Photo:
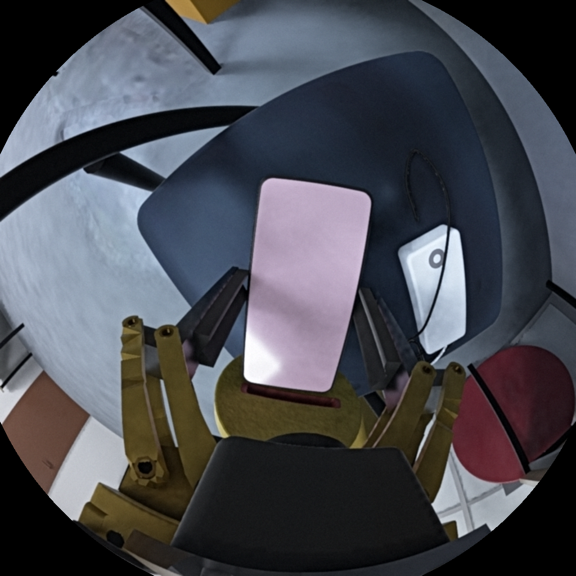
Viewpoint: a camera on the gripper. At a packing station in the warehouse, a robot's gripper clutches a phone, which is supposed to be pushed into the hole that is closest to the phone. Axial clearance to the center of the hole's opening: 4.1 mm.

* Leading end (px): (286, 386)
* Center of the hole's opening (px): (292, 397)
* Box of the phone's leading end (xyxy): [246, 377, 326, 394]
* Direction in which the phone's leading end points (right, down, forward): [-0.13, 0.96, 0.26]
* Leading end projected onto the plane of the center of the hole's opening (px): (285, 389)
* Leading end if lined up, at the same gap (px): (293, 394)
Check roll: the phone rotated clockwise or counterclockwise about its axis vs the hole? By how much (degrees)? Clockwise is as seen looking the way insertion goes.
3.3° clockwise
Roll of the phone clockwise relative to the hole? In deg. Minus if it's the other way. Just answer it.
3.3
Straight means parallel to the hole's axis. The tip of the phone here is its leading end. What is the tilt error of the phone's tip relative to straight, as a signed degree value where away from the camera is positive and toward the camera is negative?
-9.2°
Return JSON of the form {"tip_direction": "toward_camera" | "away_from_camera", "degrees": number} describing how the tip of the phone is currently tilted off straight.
{"tip_direction": "toward_camera", "degrees": 9.2}
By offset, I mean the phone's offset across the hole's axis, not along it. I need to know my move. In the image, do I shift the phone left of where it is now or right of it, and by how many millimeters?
Right of it, 7.9 mm
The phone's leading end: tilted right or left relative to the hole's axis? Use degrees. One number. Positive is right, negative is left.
9.5
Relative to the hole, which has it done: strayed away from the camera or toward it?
away
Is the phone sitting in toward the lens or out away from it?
out
